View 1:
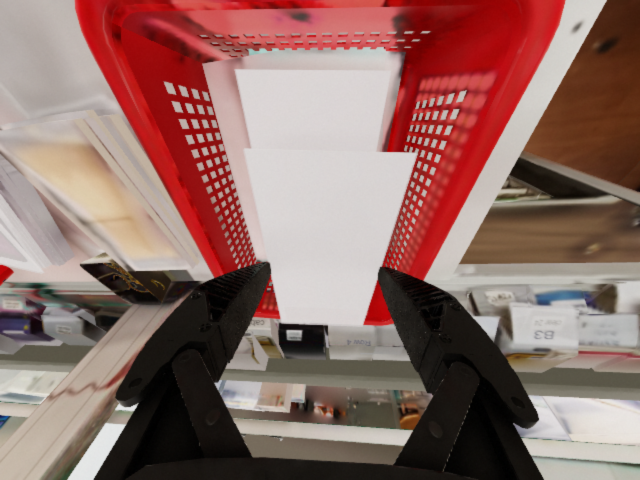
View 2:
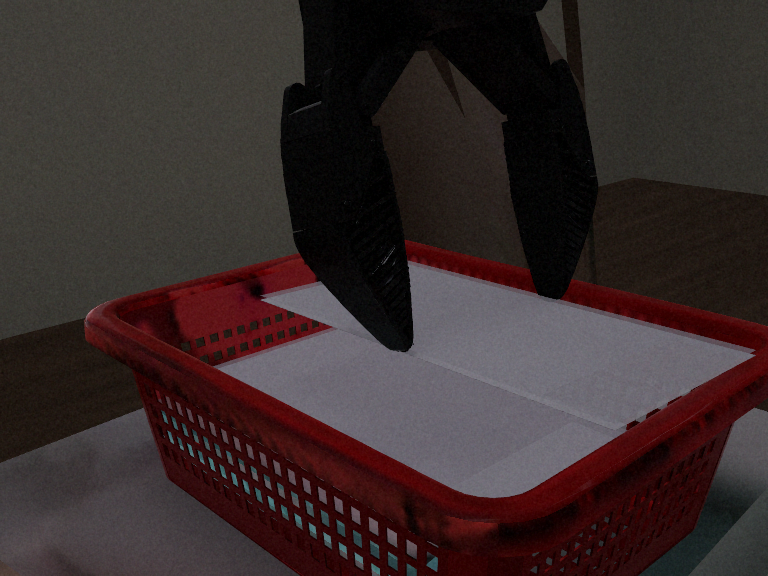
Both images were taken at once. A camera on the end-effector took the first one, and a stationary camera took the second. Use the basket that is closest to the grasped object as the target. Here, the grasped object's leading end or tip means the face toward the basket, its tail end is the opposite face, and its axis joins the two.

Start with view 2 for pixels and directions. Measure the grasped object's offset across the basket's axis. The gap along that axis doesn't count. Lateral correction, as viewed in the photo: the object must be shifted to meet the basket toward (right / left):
Left

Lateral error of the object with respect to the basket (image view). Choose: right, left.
Right

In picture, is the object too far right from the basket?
Yes

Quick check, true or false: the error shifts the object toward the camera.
True

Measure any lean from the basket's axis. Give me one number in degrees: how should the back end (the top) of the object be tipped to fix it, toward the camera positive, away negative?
+2°

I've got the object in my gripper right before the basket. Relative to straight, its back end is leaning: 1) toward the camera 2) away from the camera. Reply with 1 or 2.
2
